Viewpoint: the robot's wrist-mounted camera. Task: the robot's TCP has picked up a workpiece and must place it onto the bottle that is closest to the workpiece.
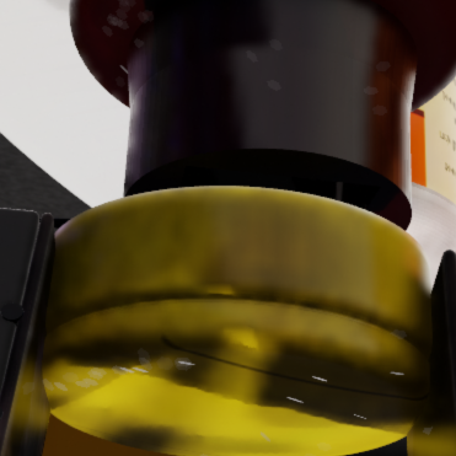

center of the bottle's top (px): (264, 217)
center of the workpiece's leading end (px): (233, 275)
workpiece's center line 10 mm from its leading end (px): (229, 365)
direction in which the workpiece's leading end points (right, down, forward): [0.09, -0.91, 0.41]
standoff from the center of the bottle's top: 10.8 mm
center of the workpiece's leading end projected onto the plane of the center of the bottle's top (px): (237, 183)
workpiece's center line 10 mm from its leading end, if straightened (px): (229, 365)
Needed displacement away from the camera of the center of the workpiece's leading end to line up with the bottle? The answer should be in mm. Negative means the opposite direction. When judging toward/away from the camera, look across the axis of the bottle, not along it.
8.3
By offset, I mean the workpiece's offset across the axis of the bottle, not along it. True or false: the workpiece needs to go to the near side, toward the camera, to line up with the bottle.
False
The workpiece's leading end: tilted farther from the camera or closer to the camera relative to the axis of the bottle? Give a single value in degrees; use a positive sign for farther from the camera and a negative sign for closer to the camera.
1
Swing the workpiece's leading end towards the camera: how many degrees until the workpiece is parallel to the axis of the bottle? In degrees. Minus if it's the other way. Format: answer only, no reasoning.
1
